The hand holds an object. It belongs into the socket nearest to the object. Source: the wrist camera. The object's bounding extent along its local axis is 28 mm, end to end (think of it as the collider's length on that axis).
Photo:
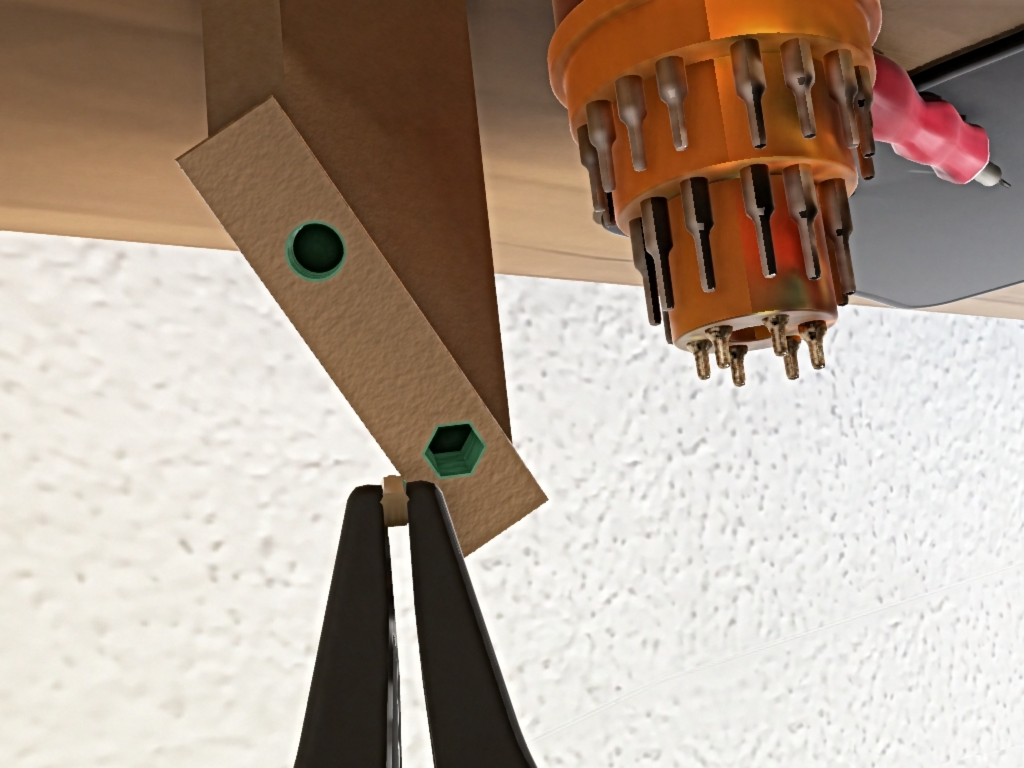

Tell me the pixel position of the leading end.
(392, 480)
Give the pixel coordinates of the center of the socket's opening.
(454, 450)
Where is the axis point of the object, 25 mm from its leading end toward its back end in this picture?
(395, 505)
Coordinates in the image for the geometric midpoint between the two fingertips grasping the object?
(396, 500)
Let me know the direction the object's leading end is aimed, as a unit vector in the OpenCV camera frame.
[-0.12, -0.02, 0.99]
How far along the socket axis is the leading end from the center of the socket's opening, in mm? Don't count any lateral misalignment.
Hard to tell from nearly end-on: about 0 to 11 mm. A side view would help.
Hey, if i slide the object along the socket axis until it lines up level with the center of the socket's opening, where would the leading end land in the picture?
(390, 471)
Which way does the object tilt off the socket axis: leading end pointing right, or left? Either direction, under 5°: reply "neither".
neither
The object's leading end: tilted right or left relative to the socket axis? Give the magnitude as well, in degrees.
right, 1°
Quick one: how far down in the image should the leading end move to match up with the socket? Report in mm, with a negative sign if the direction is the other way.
-3
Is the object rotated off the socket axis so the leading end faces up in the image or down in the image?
down
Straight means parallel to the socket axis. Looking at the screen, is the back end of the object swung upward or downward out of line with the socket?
upward
